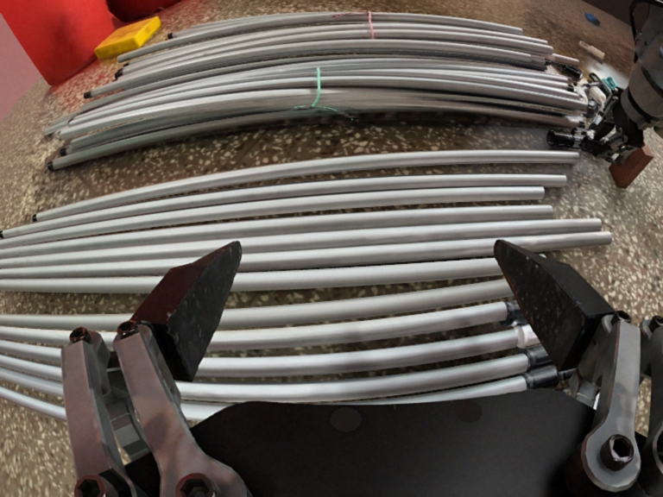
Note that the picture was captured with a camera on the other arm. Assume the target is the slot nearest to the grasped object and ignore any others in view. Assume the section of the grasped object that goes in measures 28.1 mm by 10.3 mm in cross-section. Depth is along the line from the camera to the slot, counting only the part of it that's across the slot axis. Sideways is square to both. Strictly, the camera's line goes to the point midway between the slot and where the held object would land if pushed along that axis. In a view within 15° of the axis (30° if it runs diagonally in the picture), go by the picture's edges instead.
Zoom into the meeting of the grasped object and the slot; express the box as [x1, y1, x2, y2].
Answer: [563, 110, 663, 210]
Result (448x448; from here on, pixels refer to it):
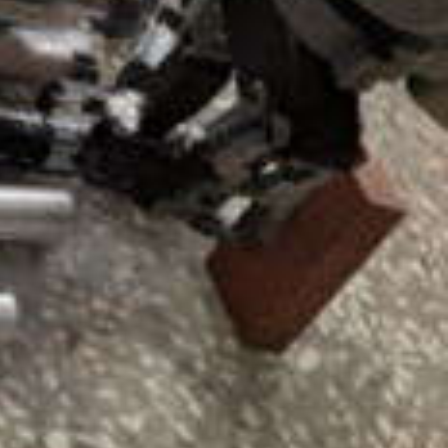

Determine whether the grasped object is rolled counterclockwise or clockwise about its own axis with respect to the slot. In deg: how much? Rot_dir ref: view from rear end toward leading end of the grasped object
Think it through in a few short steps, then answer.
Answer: Across its leading end, its midline runs from (249, 240) to (271, 194)
Matched to the slot, that would run from (246, 235) to (274, 199)
So it's rolled about 18° counterclockwise
Answer: Counterclockwise, 18 degrees

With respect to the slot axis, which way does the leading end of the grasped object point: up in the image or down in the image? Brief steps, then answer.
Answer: Leading end at (260, 217)
50 mm back along its center line: (163, 175)
If it were straight, that would be at (175, 197)
The difference has a component of 19.2 px up in the image
At about 2.68 px/mm, that's 19.2 / 2.68 = 7.2 mm
Its rear end leans asin(7.2 / 50) = 8° that way, so its leading end points down in the image
Answer: Down

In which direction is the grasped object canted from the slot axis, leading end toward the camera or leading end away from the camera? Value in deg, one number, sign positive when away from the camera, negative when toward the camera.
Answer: -11

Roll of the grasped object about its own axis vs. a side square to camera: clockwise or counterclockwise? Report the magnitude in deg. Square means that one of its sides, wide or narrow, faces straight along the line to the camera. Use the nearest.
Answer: Clockwise, 17 degrees
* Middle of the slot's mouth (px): (283, 204)
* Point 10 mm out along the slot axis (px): (267, 200)
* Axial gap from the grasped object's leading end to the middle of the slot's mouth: 15.5 mm
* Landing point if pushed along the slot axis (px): (284, 223)
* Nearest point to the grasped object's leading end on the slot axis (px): (259, 198)
